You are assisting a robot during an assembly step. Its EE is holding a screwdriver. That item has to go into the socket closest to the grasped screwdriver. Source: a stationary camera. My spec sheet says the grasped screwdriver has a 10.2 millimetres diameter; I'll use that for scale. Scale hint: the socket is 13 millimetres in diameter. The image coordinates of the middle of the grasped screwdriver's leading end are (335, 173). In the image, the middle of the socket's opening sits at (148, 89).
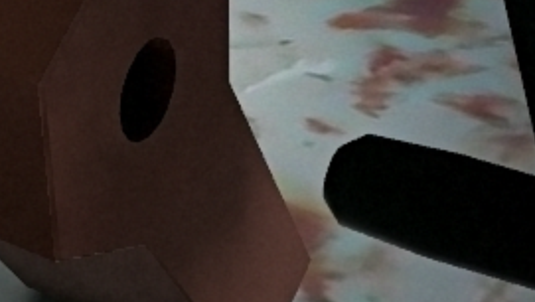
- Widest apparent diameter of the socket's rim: 109 px
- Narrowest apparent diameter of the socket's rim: 49 px
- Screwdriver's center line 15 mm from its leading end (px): (505, 223)
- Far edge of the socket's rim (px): (171, 96)
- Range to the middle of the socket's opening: 14.2 cm
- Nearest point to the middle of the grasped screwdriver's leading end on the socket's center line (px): (368, 148)
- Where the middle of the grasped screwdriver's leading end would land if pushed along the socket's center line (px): (110, 108)
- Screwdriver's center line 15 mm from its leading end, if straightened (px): (504, 222)

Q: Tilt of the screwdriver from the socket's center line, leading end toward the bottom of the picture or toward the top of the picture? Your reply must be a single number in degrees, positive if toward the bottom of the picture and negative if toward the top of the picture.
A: 0

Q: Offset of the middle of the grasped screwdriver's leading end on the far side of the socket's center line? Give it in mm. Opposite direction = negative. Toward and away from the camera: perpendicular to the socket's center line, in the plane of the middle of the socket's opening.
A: -8
